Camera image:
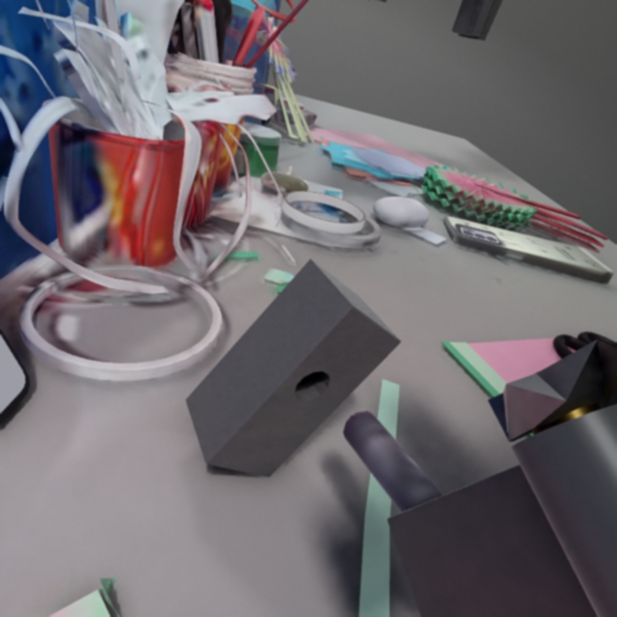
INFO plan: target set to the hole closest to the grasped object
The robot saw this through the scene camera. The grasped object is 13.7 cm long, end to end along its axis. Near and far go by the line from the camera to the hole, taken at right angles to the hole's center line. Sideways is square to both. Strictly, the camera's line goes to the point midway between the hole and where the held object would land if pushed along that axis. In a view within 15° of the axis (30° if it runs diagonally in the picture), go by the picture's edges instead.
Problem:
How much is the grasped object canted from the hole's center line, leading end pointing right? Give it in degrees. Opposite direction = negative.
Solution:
-3

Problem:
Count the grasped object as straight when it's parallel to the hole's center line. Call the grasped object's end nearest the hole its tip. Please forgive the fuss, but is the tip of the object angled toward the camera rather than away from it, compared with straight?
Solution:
No

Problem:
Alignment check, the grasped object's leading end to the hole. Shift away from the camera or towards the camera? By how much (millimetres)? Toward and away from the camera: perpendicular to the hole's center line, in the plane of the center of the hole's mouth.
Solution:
3.6 mm towards
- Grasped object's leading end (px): (356, 421)
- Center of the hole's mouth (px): (312, 386)
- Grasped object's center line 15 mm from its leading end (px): (383, 456)
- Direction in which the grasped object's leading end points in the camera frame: [-0.43, -0.45, 0.78]
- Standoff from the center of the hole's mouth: 17.6 mm
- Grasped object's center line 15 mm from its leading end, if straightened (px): (382, 461)
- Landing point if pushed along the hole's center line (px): (329, 382)
